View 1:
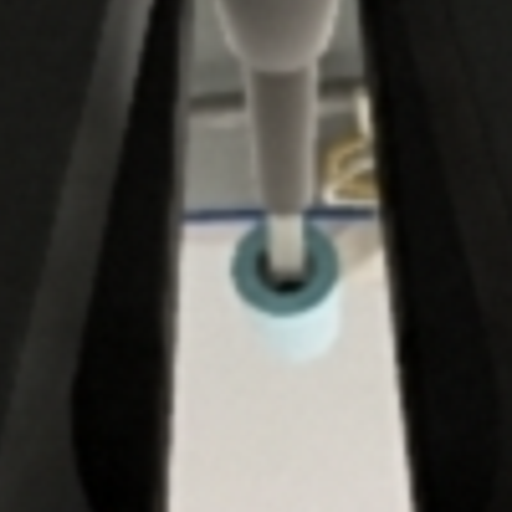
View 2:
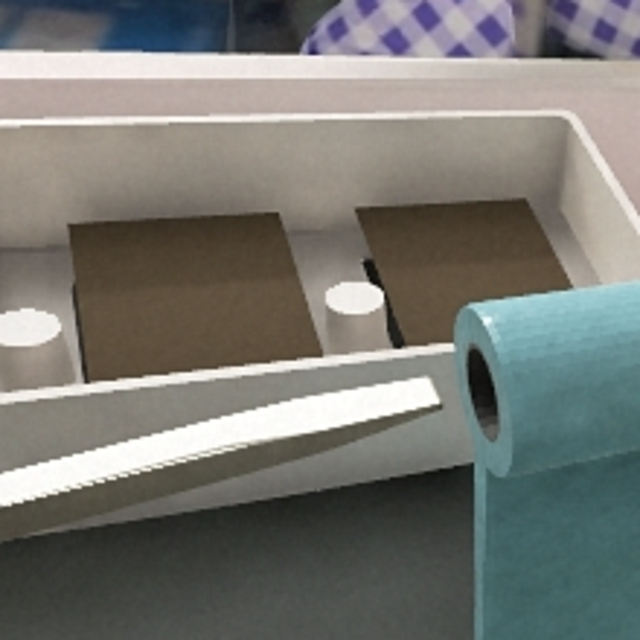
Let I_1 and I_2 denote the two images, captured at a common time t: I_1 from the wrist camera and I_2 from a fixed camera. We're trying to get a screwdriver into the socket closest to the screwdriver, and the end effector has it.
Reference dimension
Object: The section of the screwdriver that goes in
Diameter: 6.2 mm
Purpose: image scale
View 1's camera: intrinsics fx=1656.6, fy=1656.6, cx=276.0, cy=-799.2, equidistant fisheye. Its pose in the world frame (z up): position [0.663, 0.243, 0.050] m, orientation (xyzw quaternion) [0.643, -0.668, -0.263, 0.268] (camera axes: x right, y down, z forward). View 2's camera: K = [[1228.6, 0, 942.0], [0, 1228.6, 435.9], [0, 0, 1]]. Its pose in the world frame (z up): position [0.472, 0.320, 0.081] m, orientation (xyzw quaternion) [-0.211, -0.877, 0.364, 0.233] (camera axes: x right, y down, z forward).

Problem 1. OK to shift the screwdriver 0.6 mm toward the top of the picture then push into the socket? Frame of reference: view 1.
Not yet. Tilt the screwdriver's back end 8° toward the bottom of the picture, pivoting on its leading end. Then make that move, and slide it straight in.
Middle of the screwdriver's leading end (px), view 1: (287, 267)
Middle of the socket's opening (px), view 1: (285, 266)
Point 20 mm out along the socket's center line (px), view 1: (280, 240)
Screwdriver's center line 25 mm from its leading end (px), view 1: (284, 204)
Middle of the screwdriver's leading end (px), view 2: (437, 392)
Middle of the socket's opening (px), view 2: (482, 392)
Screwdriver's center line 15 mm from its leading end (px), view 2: (214, 451)
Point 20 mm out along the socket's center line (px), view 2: (180, 446)
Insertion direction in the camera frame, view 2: [0.80, -0.20, 0.56]
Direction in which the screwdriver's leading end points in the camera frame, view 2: [0.84, -0.29, 0.46]
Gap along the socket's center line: 3.2 mm
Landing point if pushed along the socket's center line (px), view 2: (481, 384)
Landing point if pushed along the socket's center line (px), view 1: (287, 271)

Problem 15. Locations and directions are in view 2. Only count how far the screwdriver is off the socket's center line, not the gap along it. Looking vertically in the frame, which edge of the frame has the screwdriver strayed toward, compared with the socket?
The top edge

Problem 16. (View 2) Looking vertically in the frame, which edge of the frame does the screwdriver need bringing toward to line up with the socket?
The bottom edge
